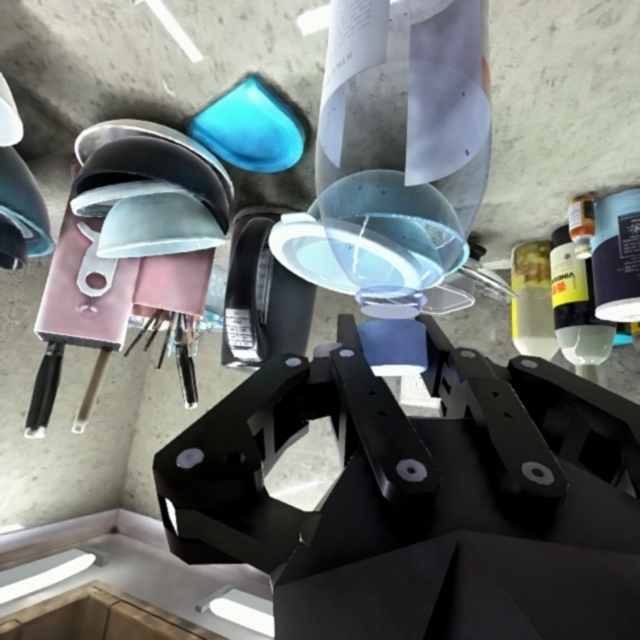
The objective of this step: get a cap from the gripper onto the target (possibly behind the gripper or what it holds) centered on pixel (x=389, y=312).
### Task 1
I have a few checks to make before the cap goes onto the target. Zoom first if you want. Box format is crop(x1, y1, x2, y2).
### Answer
crop(360, 280, 460, 380)
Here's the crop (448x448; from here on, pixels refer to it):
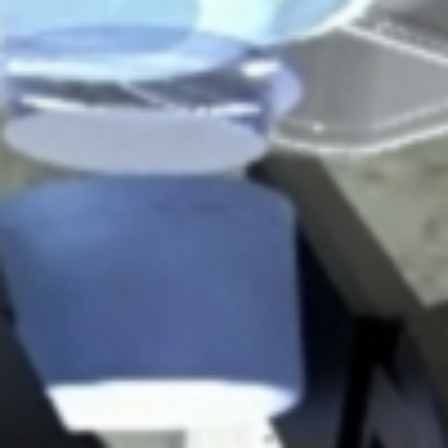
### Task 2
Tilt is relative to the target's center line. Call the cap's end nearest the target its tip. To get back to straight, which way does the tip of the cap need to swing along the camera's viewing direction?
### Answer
Toward the camera
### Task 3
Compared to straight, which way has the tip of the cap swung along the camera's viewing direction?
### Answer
Away from the camera
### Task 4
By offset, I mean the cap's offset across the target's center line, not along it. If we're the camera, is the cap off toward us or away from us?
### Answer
away from us
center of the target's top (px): (132, 143)
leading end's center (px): (131, 217)
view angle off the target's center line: 75 degrees
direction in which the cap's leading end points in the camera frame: [0.00, -0.96, 0.29]
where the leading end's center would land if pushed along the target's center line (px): (134, 153)
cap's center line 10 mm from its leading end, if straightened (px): (125, 319)
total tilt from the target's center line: 7 degrees
